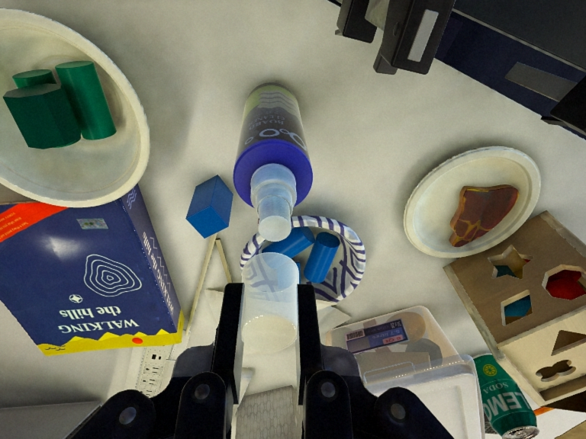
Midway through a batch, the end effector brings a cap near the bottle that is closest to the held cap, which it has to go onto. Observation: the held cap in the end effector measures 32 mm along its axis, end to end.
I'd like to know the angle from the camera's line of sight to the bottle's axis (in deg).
38
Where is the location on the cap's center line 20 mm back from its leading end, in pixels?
(269, 309)
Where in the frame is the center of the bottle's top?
(274, 229)
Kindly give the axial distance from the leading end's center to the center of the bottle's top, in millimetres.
33.4
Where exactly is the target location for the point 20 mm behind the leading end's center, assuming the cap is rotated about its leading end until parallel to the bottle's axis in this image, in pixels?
(270, 310)
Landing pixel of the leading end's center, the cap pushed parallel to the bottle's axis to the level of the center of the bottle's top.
(270, 226)
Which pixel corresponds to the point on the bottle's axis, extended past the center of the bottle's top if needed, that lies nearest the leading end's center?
(275, 276)
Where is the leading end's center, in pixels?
(270, 273)
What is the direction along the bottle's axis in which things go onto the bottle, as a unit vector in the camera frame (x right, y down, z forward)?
[-0.05, -0.59, 0.81]
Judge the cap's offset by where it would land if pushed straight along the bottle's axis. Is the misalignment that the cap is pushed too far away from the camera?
No
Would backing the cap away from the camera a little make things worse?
No
